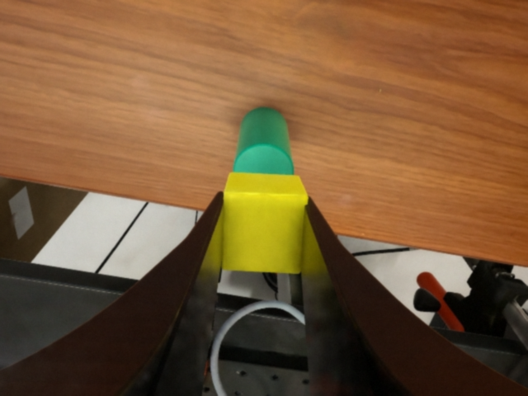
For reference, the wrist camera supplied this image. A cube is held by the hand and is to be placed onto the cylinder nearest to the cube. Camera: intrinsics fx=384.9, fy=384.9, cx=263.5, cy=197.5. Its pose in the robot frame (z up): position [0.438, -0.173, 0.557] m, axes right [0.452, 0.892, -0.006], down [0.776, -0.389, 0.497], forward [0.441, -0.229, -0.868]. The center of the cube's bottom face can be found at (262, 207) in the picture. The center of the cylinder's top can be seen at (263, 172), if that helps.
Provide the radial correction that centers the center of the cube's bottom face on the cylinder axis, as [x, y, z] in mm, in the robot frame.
[-2.0, 1.3, 0.0]

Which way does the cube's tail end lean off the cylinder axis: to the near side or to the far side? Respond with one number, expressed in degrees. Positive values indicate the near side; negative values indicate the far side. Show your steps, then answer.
If it were straight, the cube would be seen about 31° from end-on
It's seen about 19° from end-on
Its tail end leans 31 - 19 = 12° to the near side, so its leading end points to the far side
Final answer: 12

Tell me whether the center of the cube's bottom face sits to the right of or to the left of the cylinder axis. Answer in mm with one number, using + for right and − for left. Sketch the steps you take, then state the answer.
Leading end at (262, 207), cylinder at (263, 172)
Gap along the axis ≈ 28.7 mm
Pushed straight on, it lands at (263, 177)
Its miss has a component of 0.5 px left
Scale that way ≈ 2.08 px/mm
Offset = 0.5 / 2.08 = 0.2 mm
Final answer: -0.2

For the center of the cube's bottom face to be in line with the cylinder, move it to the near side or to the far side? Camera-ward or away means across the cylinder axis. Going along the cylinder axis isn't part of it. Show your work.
Leading end at (262, 207), cylinder at (263, 172)
Gap along the axis ≈ 28.7 mm
Pushed straight on, it lands at (263, 177)
Its miss has a component of 4.5 px to the far side
Scale that way ≈ 1.86 px/mm
Offset = 4.5 / 1.86 = 2.4 mm
Final answer: Near side

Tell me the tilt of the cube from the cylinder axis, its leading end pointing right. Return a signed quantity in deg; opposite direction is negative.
0

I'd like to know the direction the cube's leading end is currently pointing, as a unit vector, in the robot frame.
[0.18, -0.10, -0.98]

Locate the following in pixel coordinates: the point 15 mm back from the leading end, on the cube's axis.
(262, 220)

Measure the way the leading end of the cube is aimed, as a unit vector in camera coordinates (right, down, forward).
[0.00, -0.30, 0.95]

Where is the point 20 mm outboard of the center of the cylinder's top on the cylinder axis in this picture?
(263, 192)

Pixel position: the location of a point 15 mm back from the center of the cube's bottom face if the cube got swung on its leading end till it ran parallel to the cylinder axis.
(262, 228)
